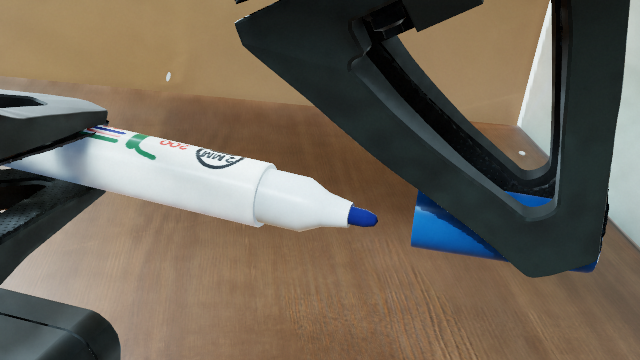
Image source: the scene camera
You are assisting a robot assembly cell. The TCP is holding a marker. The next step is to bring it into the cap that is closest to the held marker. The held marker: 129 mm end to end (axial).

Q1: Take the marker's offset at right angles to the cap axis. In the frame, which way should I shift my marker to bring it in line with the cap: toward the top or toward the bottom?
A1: top
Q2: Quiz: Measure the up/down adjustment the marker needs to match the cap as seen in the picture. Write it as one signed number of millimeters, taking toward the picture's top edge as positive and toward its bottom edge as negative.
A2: +3.3 mm
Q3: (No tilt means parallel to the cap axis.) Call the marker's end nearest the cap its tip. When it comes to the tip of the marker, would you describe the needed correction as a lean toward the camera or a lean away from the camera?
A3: Away
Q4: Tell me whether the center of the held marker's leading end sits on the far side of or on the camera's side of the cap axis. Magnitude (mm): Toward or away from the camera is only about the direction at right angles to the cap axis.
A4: Can't tell exactly from this view: probably between 4.0 mm to the camera's side and 19.0 mm to the far side. I'd look again from closer, or from another side.
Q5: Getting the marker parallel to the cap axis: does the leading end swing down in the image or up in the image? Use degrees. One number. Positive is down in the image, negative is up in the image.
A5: -4
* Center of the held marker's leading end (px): (378, 221)
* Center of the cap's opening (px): (415, 212)
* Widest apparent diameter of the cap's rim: 61 px
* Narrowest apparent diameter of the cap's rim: 2 px
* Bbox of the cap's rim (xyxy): [411, 182, 420, 242]
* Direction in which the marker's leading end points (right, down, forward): [0.94, 0.21, -0.28]
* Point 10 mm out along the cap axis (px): (371, 205)
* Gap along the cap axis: 8.1 mm
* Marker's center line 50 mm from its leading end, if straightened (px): (169, 188)
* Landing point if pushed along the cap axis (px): (414, 227)
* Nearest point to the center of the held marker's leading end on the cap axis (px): (379, 207)
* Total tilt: 7°
